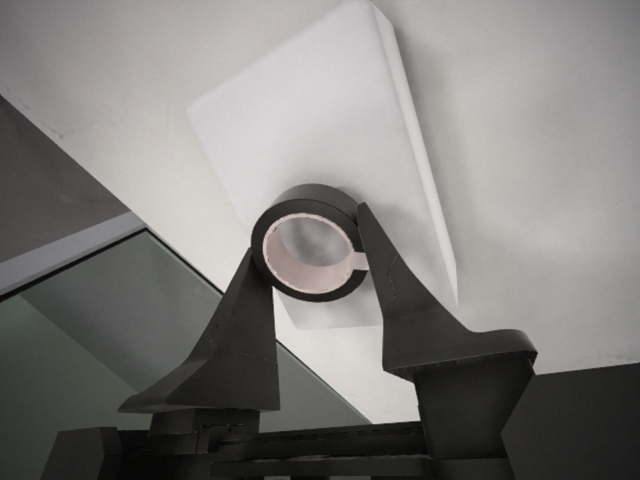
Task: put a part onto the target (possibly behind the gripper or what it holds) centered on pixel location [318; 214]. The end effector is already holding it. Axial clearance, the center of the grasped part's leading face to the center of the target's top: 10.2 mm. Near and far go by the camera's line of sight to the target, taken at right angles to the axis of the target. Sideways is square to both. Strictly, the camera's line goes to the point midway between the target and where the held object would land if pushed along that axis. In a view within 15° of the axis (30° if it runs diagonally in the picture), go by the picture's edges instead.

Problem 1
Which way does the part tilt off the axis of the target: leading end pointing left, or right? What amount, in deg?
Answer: 9° left
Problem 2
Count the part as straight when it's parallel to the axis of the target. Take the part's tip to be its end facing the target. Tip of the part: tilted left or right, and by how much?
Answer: Left by 9°
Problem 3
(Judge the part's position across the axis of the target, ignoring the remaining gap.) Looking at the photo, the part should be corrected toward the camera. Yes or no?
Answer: Yes
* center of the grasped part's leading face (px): (316, 235)
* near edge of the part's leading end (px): (351, 196)
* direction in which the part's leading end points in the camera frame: [0.19, -0.49, 0.85]
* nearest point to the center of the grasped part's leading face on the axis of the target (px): (311, 222)
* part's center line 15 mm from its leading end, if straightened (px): (305, 249)
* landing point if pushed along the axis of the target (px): (323, 226)
